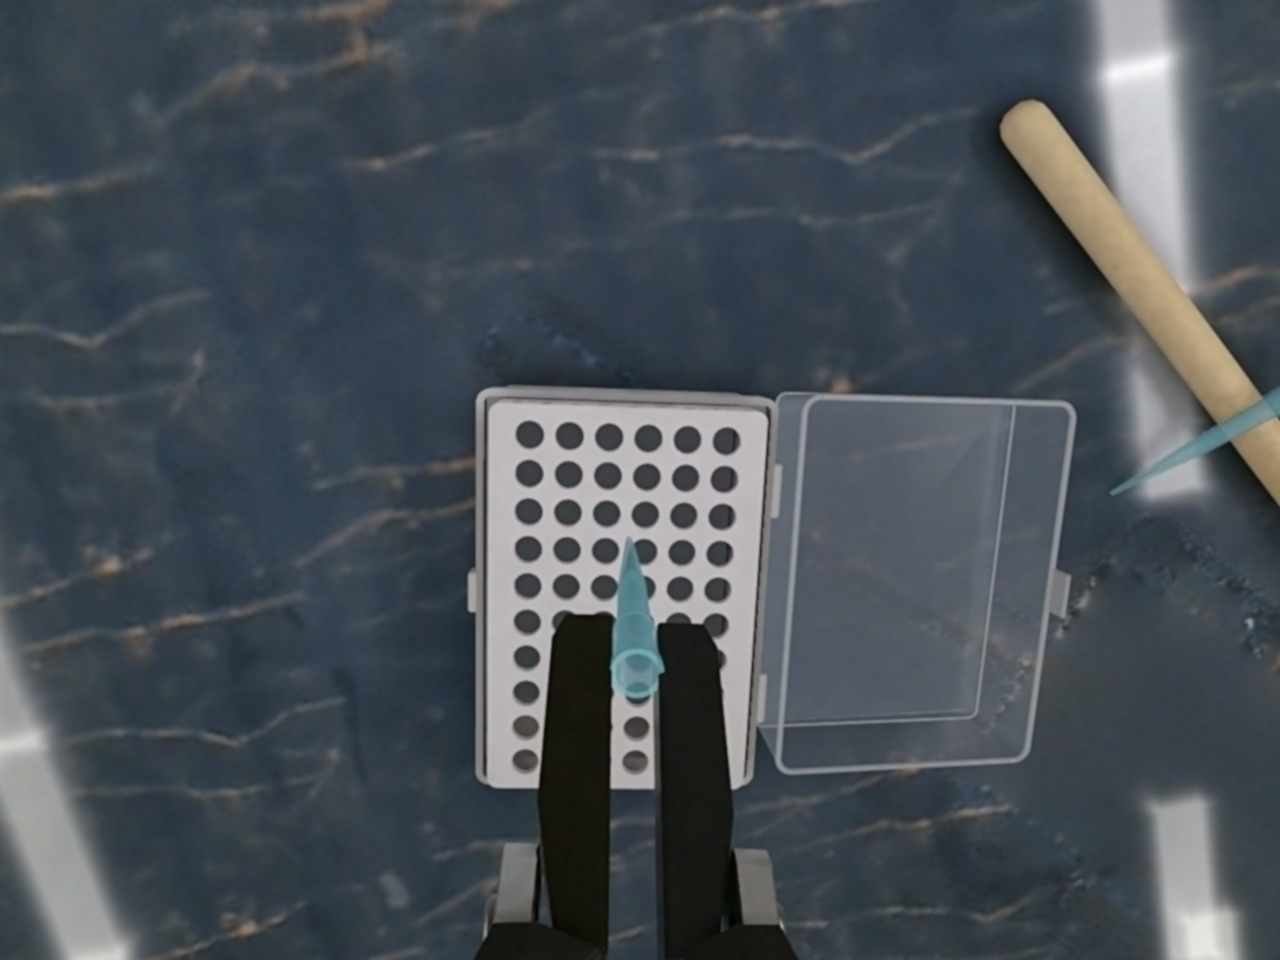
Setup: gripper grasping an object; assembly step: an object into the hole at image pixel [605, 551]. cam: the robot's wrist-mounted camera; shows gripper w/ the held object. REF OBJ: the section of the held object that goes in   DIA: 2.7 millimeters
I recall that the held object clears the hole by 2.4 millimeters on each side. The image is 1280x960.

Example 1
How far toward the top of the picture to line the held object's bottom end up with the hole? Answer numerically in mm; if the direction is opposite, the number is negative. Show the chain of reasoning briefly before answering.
Leading end at (629, 539), hole at (605, 551)
Gap along the axis ≈ 11.6 mm
Pushed straight in, it lands at (627, 528)
Its miss has a component of 23.1 px toward the top of the picture
Scale that way ≈ 3.54 px/mm
Offset = 23.1 / 3.54 = 6.5 mm
Final answer: -6.5
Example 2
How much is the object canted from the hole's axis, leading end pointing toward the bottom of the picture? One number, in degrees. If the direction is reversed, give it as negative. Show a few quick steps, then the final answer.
Leading end at (629, 539)
50 mm back along its center line: (634, 623)
If it were straight, that would be at (638, 604)
The difference has a component of 19.3 px toward the bottom of the picture
At about 4.88 px/mm, that's 19.3 / 4.88 = 4.0 mm
Its back end leans asin(4.0 / 50) = 5° that way, so its leading end points toward the top of the picture
Final answer: -5
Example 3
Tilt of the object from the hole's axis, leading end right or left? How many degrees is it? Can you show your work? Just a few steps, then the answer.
Leading end at (629, 539)
50 mm back along its center line: (634, 623)
If it were straight, that would be at (638, 604)
The difference has a component of 4.2 px left
At about 5.12 px/mm, that's 4.2 / 5.12 = 0.8 mm
Its back end leans asin(0.8 / 50) = 1° that way, so its leading end points right
Final answer: Right, 1°
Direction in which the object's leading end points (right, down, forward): [-0.03, -0.25, 0.97]
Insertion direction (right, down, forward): [-0.05, -0.18, 0.98]
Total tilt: 5°
